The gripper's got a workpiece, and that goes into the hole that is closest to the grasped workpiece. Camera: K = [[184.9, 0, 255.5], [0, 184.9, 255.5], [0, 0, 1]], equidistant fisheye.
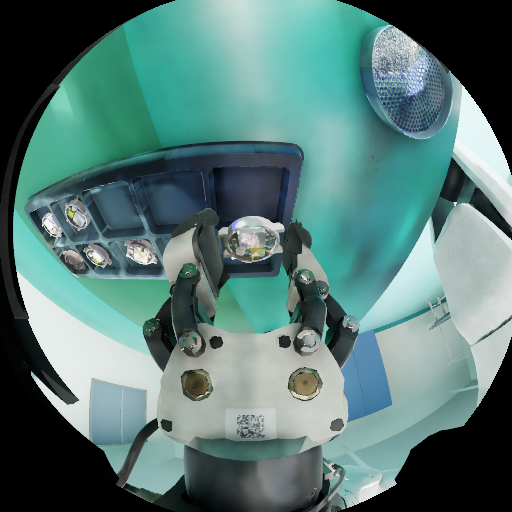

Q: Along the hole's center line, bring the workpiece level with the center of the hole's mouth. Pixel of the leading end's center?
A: x=249, y=206

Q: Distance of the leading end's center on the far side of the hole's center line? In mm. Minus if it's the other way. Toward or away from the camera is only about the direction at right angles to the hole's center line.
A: 5

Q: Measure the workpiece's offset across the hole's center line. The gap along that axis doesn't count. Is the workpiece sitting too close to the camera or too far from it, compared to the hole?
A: Too far

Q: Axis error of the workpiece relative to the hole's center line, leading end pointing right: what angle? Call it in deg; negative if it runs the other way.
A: 0

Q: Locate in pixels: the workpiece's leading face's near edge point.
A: x=249, y=214

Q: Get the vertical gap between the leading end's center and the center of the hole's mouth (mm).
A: 37

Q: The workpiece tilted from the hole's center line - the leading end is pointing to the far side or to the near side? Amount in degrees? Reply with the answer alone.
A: 1 degree to the near side

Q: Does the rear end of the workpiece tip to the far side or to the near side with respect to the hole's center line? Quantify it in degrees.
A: 1 degree to the far side

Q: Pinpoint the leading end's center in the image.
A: x=251, y=235

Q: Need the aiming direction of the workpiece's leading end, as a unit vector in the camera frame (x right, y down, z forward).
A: [-0.07, -0.76, 0.65]

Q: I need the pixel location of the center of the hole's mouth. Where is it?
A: x=248, y=201
